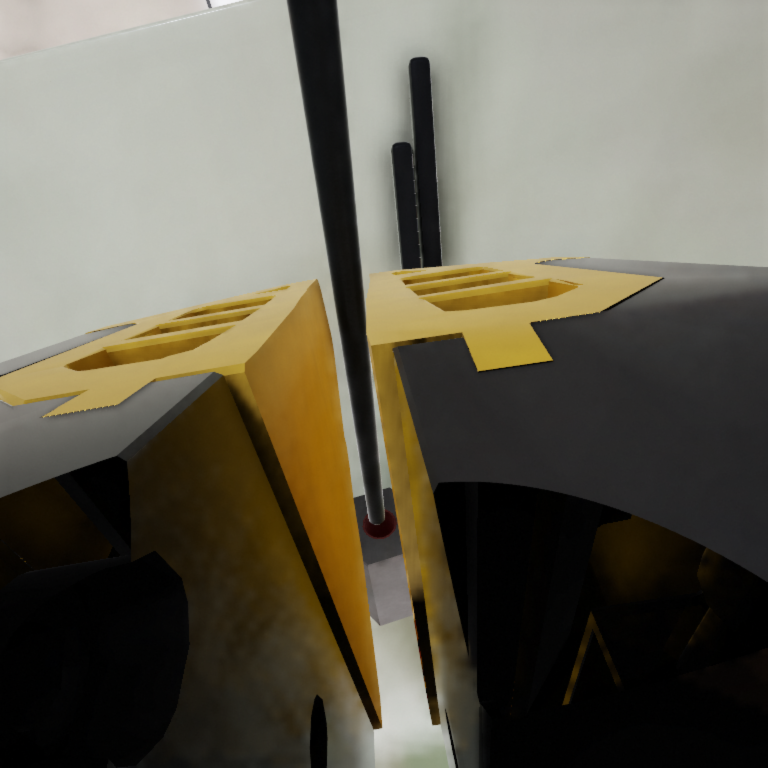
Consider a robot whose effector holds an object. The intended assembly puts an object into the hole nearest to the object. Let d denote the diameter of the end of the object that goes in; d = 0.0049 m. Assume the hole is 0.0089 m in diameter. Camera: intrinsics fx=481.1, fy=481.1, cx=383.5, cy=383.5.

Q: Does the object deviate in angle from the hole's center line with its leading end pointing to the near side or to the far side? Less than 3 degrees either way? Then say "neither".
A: near side
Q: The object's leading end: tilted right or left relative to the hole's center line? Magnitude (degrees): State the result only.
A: left, 1 degree
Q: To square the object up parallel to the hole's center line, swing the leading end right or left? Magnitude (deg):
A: right, 1 degree
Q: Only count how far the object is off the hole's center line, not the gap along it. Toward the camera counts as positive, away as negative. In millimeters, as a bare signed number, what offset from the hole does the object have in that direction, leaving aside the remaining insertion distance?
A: 5
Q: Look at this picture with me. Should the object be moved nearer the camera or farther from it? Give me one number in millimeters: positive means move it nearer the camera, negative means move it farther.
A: -5 mm
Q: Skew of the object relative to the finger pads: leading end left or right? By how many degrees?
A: left, 3 degrees
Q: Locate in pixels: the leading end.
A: (377, 520)
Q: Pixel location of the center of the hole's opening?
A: (379, 523)
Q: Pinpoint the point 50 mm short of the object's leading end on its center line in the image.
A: (358, 371)
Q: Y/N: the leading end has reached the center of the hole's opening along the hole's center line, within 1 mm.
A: no
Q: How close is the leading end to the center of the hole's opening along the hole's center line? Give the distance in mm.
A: 10 mm
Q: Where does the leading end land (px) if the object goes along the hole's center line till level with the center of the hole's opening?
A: (380, 539)
